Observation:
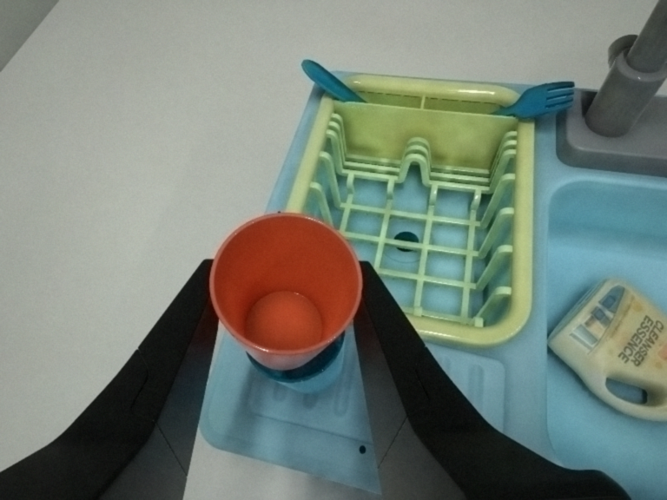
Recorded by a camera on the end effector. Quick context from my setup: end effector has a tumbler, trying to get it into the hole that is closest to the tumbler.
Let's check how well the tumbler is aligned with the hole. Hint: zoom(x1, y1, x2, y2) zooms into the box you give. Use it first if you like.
zoom(200, 230, 420, 450)
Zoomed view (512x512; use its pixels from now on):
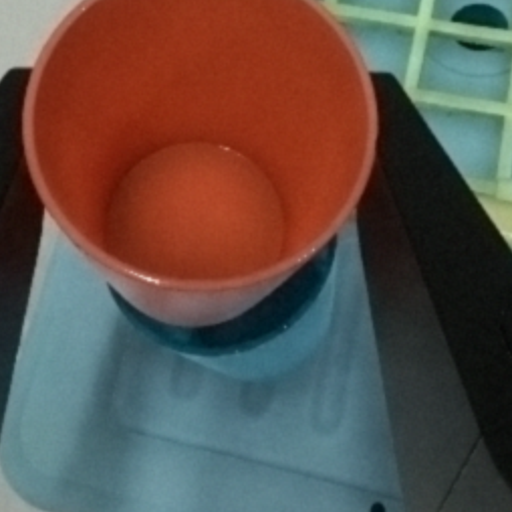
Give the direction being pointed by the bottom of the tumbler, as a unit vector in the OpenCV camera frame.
[-0.12, 0.42, 0.90]
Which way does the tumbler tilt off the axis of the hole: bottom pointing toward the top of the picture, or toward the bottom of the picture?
up
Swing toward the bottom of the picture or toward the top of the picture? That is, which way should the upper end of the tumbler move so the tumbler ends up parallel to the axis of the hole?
up
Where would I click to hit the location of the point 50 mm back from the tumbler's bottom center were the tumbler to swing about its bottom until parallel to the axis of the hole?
(110, 100)
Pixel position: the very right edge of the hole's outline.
(330, 228)
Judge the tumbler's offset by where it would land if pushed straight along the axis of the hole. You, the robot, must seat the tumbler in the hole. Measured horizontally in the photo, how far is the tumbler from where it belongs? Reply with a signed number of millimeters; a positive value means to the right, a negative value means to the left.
-2 mm
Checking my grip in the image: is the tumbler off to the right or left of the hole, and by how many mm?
Left, 2 mm
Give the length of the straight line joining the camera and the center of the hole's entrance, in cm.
17.3 cm
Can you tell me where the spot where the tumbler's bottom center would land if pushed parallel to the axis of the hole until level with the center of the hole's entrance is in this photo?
(204, 244)
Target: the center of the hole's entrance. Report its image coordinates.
(218, 232)
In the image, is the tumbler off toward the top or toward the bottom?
Bottom
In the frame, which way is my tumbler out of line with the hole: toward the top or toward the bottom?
bottom
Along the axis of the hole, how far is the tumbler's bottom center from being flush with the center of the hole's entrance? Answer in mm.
8 mm
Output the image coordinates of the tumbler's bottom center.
(195, 230)
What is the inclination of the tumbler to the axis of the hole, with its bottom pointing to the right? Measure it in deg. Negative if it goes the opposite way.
-13
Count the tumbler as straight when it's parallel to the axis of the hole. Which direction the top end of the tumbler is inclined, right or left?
It is inclined to the right.
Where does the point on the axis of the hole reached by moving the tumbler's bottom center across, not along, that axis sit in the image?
(209, 218)
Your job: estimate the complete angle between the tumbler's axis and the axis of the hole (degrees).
13 degrees
